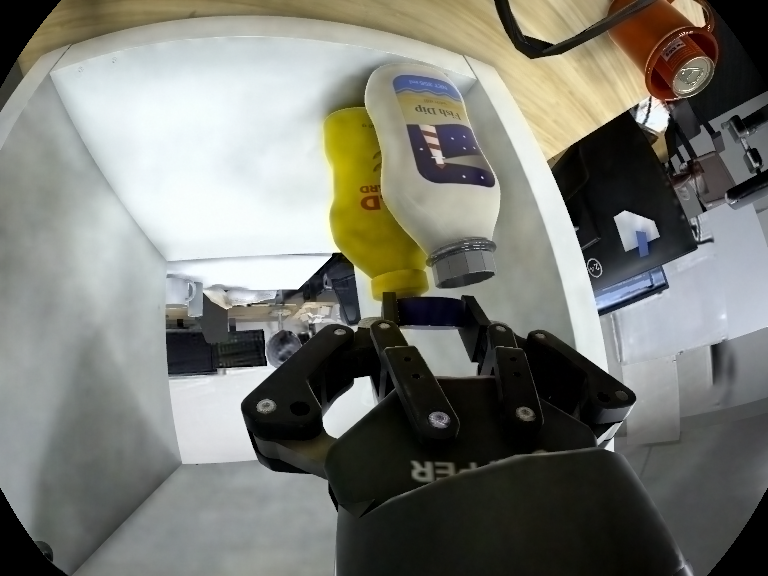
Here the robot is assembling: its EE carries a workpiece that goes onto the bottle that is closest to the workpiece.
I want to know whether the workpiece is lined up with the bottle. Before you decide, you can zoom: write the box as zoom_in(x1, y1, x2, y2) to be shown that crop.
zoom_in(290, 200, 540, 450)
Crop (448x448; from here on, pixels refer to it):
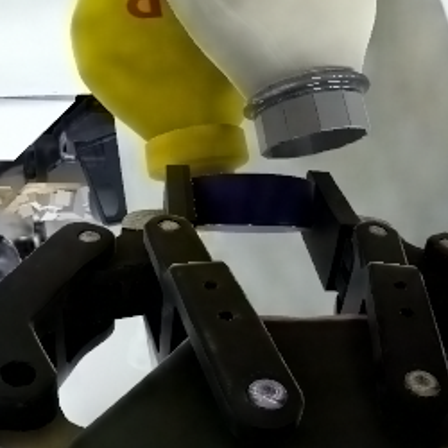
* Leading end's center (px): (249, 183)
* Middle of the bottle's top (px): (316, 144)
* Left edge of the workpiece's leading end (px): (186, 183)
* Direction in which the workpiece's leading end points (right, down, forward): [0.04, -0.98, 0.19]
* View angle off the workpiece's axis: 81 deg
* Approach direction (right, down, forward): [-0.16, -0.96, 0.23]
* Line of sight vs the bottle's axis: 78 deg
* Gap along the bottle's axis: 7 mm
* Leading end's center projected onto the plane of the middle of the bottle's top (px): (245, 163)
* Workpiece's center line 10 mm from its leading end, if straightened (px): (255, 215)
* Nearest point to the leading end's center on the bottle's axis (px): (321, 165)
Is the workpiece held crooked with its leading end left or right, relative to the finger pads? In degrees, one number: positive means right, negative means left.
0
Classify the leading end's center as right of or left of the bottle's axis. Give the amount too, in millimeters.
Left, 23 mm
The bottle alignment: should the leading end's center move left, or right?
Right
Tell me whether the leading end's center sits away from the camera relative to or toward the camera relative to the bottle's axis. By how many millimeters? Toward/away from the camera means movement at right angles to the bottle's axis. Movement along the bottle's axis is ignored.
Unclear from this view: somewhere between 3 mm away and 14 mm away. A closer look or another angle would help.
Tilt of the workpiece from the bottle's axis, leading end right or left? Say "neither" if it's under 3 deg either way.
Right
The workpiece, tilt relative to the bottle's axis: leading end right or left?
Right
